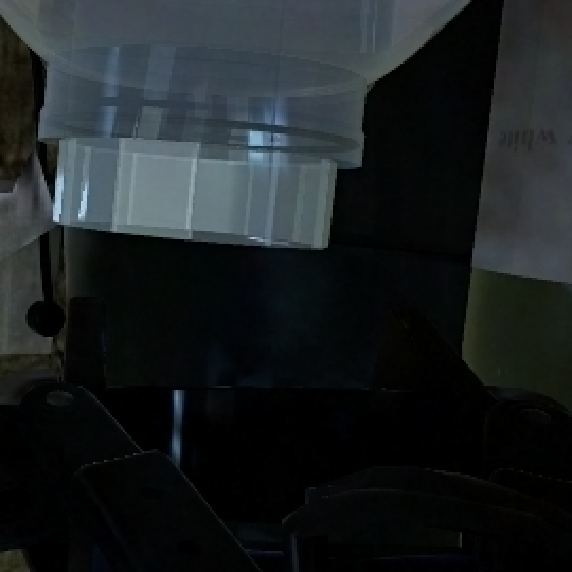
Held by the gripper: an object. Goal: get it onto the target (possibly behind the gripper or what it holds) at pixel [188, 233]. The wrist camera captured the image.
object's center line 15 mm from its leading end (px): (257, 476)
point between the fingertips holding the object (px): (238, 335)
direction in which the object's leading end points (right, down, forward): [0.02, -0.98, 0.18]
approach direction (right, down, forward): [0.09, -0.99, -0.07]
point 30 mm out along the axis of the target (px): (172, 398)
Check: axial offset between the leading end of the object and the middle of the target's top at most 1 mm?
no
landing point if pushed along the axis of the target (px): (270, 241)
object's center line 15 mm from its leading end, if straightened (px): (246, 471)
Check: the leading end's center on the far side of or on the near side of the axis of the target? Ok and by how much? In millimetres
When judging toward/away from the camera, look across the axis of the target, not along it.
Unclear from this view: probably between 10.0 mm to the near side and 15.0 mm to the far side. I'd look again from closer, or from another side.
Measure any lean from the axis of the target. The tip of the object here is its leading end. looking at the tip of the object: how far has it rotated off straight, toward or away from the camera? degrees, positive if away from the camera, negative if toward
+13.4°
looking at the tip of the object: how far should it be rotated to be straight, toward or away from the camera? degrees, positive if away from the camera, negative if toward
-13.4°
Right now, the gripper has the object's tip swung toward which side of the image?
Left
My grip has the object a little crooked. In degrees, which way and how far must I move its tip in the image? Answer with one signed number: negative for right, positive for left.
-6.3°
